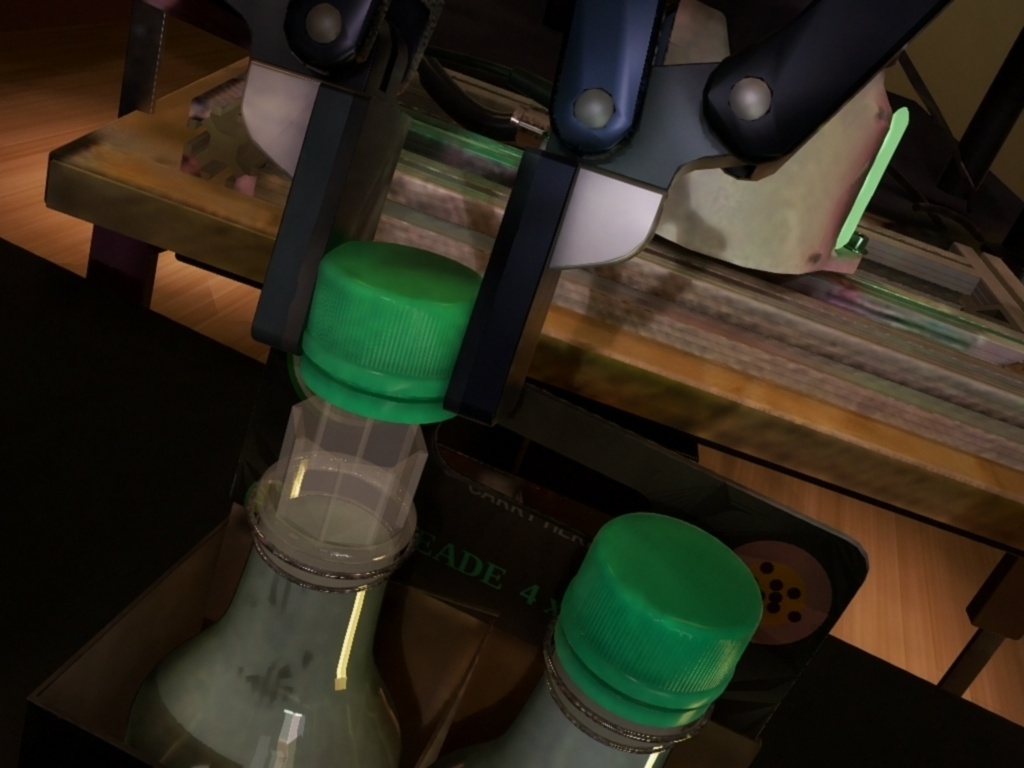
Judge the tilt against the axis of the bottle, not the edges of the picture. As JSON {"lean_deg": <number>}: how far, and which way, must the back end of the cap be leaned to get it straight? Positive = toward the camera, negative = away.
{"lean_deg": 6}

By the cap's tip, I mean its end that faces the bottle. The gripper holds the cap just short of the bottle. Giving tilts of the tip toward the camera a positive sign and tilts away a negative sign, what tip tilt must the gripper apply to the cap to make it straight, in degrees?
-6°

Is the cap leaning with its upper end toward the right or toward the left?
Its upper end is leaning toward the left.

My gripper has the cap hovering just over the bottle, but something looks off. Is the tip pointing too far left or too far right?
Too far right.

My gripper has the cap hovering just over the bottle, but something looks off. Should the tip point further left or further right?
Further left.

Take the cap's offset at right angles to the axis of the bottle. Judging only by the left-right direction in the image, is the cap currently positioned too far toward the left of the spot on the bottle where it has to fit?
No

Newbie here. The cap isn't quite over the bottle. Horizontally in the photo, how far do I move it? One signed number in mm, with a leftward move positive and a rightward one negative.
+1.4 mm

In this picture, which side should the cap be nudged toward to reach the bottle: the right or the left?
It should be nudged toward the left.

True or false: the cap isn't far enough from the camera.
False
